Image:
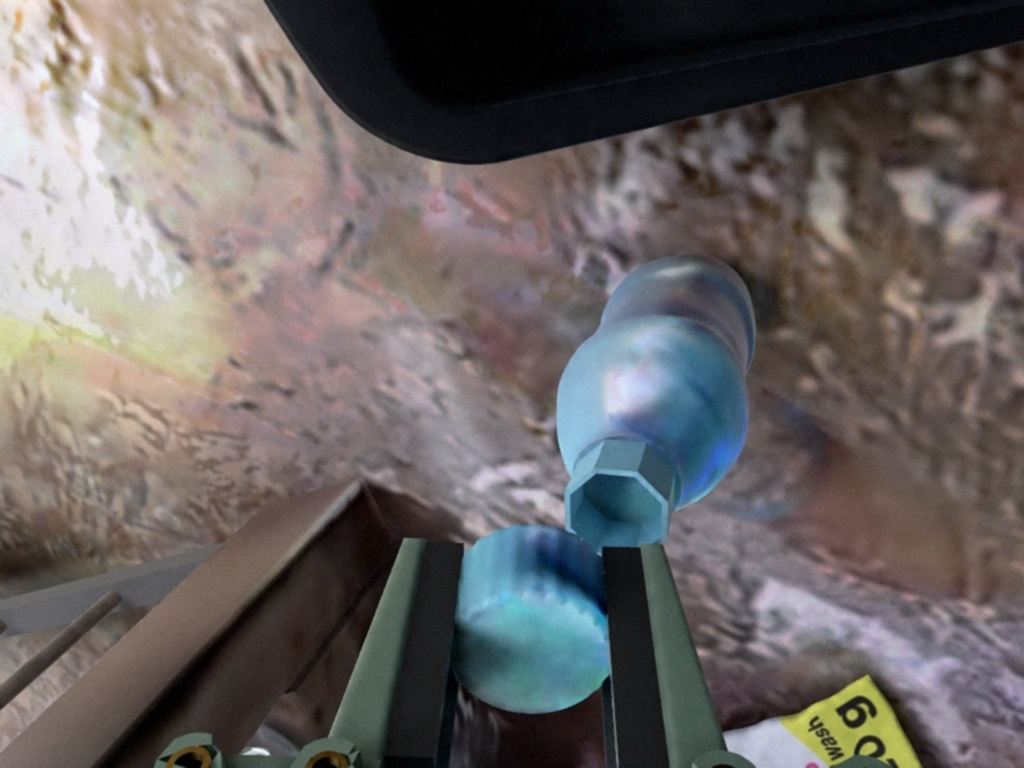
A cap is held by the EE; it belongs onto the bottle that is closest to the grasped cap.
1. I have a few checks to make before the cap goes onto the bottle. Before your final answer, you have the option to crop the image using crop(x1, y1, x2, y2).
crop(360, 368, 760, 768)
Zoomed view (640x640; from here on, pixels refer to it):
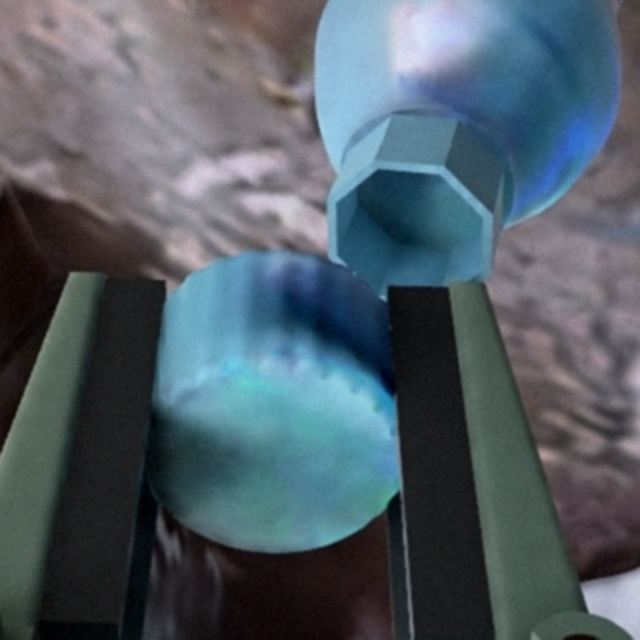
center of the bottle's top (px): [408, 237]
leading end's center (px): [276, 347]
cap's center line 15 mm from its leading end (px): [273, 435]
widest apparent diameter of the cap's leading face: 252 px
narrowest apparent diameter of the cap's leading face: 192 px
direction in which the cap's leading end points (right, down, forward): [0.04, -0.48, 0.88]
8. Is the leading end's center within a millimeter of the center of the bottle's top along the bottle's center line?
no
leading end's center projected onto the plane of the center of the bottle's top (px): [337, 204]
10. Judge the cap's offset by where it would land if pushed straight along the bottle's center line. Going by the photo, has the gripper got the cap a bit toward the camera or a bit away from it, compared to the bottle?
A bit toward the camera, 0.7 mm.
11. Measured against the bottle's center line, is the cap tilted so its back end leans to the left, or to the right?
right
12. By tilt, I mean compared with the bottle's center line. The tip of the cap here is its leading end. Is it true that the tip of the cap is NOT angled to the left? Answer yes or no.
no
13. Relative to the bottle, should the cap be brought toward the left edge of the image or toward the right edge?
It should be brought toward the right edge.
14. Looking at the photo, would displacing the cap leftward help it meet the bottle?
No
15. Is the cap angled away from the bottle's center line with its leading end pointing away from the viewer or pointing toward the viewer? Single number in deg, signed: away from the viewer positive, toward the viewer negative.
-3
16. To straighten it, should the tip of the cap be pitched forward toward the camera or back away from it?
The tip should be pitched back away from the camera.
